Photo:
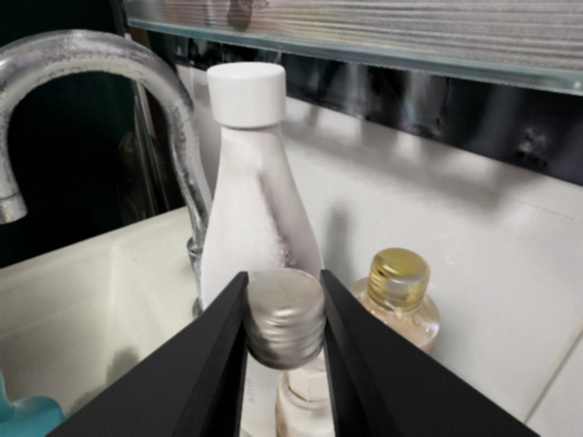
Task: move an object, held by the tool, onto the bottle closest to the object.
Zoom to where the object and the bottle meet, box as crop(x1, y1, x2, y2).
crop(150, 227, 360, 437)
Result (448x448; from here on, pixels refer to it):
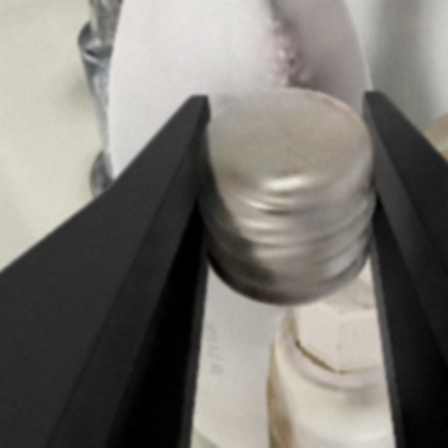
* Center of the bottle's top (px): (349, 267)
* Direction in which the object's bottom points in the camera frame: [-0.02, 0.85, 0.53]
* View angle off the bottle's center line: 35 degrees
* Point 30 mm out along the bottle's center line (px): (355, 147)
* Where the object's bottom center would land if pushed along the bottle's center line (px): (288, 302)
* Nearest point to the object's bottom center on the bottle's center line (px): (353, 196)
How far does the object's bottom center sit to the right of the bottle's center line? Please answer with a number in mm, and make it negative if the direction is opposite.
-10
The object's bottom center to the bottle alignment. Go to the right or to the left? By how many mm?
10 mm right
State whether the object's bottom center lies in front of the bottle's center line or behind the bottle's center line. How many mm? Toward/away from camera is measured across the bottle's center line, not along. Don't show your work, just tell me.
7 mm in front
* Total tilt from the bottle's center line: 2 degrees
